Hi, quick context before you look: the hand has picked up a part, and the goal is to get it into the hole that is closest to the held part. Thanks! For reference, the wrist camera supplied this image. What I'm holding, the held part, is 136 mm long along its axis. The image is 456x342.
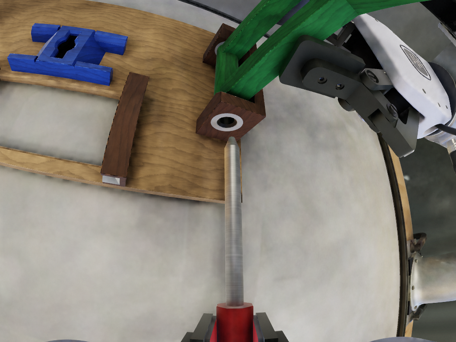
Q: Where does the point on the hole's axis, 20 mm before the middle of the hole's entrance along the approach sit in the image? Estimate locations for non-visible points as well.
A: [226, 150]

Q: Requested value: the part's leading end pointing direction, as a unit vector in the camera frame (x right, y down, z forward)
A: [-0.01, -0.91, 0.41]

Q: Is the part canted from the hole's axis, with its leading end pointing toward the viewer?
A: no

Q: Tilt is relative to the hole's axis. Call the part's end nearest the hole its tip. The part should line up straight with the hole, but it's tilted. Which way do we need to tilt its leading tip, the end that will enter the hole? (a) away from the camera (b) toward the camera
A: b

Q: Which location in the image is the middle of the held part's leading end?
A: [231, 137]

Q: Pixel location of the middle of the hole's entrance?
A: [226, 122]

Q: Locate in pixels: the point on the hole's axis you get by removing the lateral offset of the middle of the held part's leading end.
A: [226, 137]
